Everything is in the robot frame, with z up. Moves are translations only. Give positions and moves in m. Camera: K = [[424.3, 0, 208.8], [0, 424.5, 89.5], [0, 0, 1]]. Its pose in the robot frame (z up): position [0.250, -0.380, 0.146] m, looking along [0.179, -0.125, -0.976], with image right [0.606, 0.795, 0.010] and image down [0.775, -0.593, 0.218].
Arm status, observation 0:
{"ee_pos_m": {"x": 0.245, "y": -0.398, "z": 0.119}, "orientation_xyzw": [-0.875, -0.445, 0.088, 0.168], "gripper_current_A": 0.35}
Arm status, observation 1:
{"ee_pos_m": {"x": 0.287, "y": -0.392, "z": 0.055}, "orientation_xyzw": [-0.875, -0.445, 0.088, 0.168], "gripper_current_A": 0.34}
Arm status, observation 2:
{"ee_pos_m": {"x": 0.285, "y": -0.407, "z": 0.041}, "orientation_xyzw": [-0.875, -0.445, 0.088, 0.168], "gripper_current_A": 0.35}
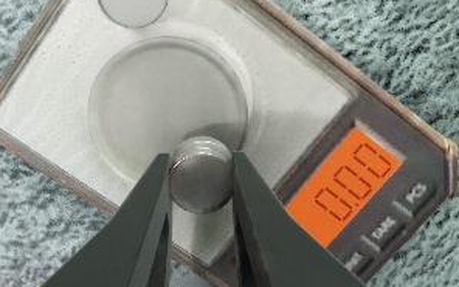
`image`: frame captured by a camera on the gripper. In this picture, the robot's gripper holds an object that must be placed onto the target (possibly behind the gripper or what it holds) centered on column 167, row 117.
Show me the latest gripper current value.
0.35 A

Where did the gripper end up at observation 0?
{"x": 0.245, "y": -0.398, "z": 0.119}

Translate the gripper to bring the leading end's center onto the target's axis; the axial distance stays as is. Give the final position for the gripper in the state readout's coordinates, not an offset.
{"x": 0.271, "y": -0.408, "z": 0.041}

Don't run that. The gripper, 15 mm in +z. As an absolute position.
{"x": 0.285, "y": -0.407, "z": 0.056}
